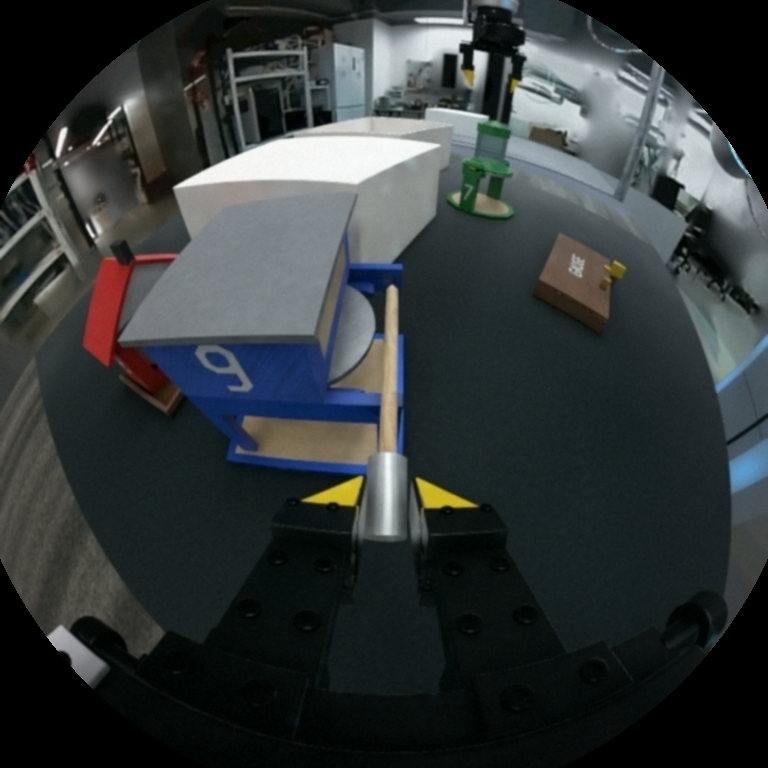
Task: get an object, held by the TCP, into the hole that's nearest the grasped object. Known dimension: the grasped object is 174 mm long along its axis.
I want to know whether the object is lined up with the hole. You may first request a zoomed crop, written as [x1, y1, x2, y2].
[350, 240, 450, 340]
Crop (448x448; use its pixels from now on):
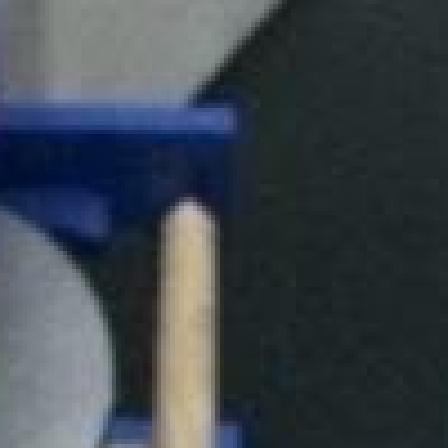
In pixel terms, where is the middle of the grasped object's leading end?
(189, 209)
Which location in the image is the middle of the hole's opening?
(172, 180)
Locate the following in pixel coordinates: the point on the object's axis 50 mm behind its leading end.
(184, 396)
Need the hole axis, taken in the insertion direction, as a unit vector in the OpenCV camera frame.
[0.04, -0.85, 0.53]
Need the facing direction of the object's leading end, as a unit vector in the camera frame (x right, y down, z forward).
[0.03, -0.78, 0.63]
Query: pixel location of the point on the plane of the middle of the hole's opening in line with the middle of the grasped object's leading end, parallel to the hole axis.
(190, 161)
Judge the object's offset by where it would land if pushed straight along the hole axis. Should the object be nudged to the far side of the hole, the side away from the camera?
Yes
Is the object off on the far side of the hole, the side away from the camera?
No
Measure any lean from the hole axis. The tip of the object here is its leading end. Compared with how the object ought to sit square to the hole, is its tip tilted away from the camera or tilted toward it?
Away from the camera
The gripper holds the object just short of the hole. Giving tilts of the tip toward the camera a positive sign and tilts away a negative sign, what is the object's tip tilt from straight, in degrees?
-7°
